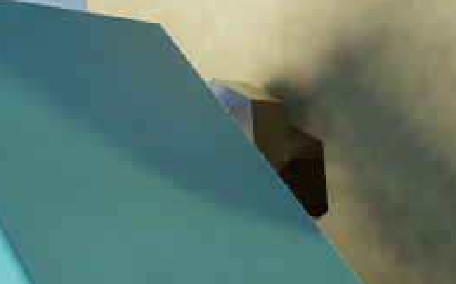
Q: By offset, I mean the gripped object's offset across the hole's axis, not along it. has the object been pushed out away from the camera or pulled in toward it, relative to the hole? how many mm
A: pushed out away from the camera, 1.8 mm

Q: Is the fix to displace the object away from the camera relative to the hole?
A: No

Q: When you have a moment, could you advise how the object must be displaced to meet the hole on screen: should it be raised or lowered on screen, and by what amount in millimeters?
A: Lowered, 4.2 mm

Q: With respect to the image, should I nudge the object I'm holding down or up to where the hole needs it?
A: down
